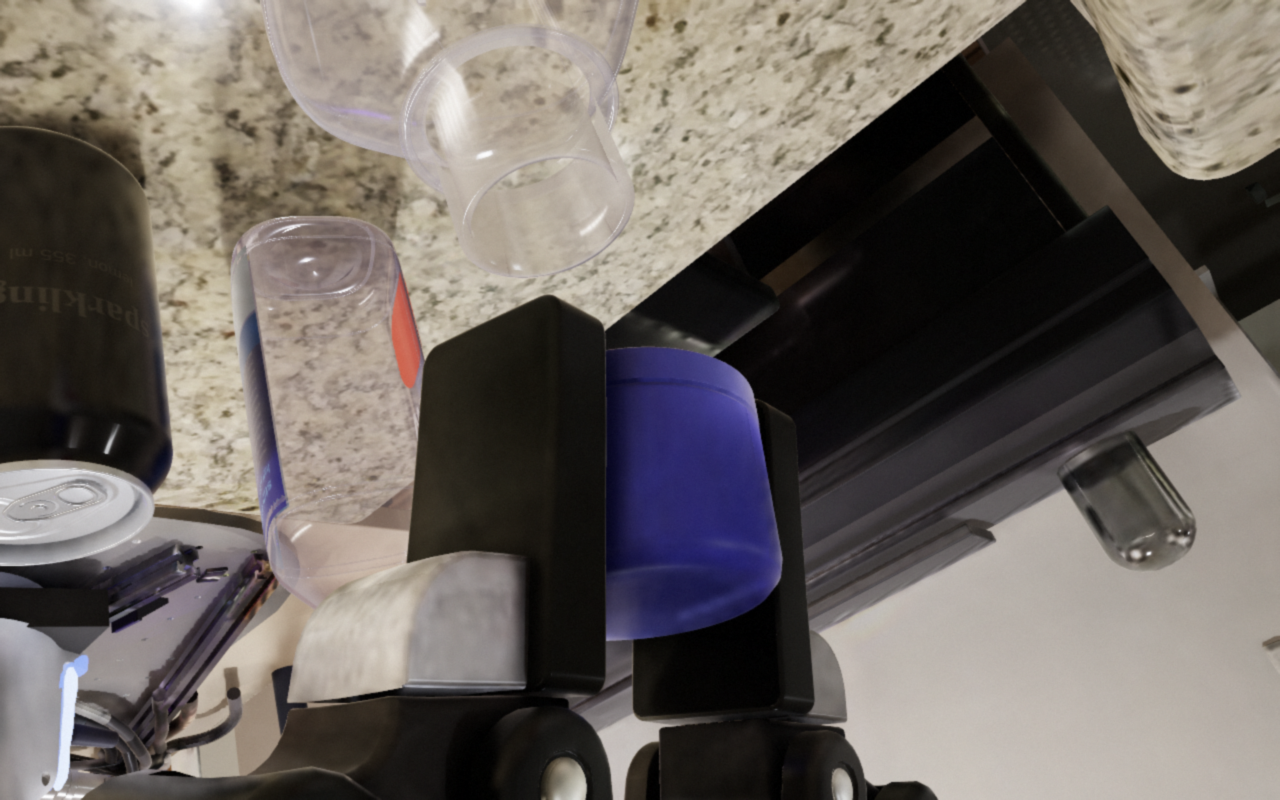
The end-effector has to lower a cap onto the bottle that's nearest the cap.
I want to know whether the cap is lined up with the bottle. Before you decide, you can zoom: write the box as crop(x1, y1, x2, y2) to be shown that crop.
crop(310, 30, 1010, 730)
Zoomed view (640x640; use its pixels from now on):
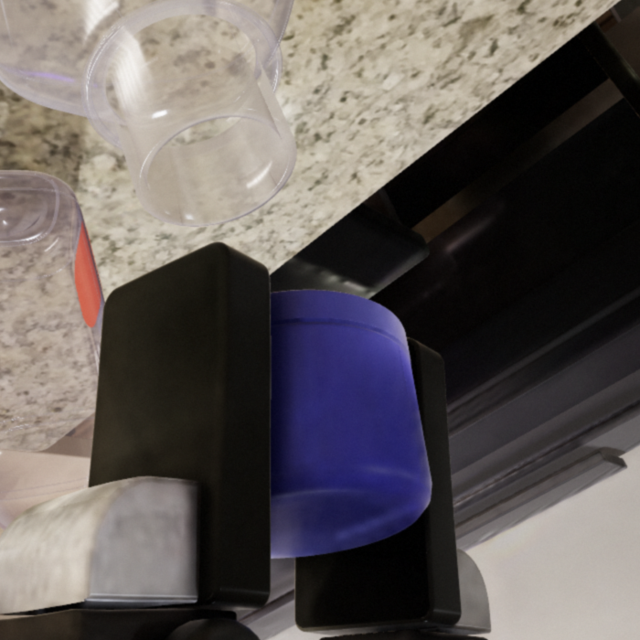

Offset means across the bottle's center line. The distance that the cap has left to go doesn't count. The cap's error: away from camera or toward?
Toward the camera.

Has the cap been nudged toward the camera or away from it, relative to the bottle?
Toward it

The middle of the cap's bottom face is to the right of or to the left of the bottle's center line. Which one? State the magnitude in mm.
0.5 mm right

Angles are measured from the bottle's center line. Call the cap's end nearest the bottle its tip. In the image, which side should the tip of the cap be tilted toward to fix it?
Left

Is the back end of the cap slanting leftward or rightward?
It slants leftward.

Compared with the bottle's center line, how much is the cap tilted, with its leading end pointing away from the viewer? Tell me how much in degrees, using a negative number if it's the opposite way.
2

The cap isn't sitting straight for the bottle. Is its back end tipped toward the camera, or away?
Toward

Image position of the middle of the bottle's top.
[217, 172]

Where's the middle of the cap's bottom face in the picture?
[288, 353]

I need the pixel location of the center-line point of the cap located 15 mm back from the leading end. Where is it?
[301, 460]

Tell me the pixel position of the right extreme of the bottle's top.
[296, 143]

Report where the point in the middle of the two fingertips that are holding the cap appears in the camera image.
[287, 326]

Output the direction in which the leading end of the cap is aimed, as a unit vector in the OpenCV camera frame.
[-0.11, -0.86, 0.49]

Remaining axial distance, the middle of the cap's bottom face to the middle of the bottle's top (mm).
33.6 mm

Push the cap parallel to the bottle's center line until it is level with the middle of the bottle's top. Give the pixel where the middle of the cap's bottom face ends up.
[218, 165]
